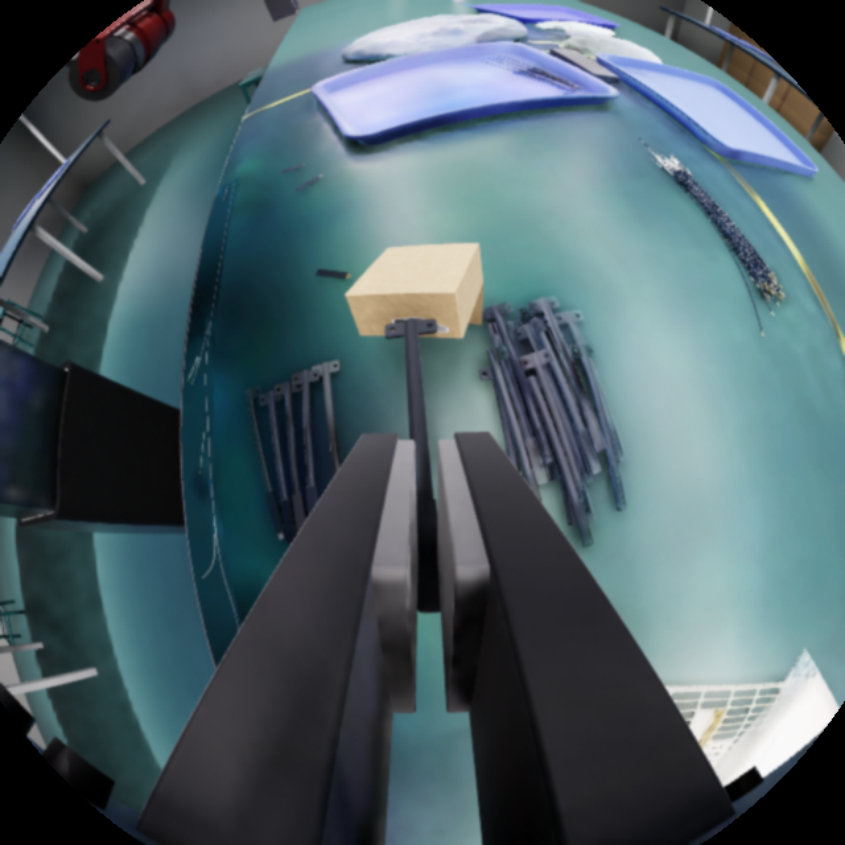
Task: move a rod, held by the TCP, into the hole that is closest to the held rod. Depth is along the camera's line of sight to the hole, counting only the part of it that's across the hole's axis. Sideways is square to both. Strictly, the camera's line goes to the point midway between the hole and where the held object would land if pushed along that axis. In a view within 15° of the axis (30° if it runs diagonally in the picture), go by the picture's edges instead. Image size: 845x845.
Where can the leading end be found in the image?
[410, 321]

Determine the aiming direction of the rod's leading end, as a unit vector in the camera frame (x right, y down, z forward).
[-0.07, -0.78, 0.62]

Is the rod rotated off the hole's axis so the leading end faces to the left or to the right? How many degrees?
19° left

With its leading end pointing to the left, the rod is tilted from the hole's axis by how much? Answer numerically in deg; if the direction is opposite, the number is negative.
19

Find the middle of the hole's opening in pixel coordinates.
[419, 324]

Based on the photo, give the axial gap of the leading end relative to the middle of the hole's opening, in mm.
9.2

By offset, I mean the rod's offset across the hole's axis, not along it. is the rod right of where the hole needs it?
no

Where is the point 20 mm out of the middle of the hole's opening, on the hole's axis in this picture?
[402, 357]

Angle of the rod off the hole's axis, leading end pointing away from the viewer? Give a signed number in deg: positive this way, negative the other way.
10

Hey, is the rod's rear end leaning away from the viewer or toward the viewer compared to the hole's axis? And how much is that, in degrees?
10° toward

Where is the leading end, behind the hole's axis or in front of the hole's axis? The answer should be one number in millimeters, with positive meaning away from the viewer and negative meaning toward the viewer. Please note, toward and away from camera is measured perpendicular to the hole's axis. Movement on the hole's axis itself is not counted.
-6.9
